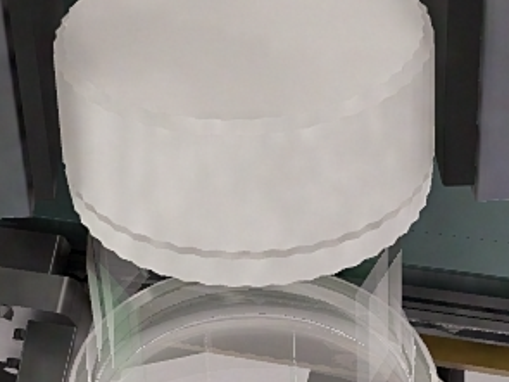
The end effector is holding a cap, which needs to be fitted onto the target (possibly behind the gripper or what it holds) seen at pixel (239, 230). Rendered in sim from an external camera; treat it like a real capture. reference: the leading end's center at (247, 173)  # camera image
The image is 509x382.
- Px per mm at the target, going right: 9.6
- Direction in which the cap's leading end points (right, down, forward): [0.11, 0.87, 0.48]
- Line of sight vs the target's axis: 51.2°
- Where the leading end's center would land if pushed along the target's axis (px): (248, 197)

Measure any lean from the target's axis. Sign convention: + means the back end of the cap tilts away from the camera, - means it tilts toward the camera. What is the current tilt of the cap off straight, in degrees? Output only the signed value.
+1.7

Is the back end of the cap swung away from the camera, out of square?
Yes

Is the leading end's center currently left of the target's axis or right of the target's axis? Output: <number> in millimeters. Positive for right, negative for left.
1

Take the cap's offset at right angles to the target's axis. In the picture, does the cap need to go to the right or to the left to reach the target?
It needs to go to the left.

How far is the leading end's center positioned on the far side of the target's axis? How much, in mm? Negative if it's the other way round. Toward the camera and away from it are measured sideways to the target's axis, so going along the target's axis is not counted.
6

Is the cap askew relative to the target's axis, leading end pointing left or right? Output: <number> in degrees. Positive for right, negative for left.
-0.6
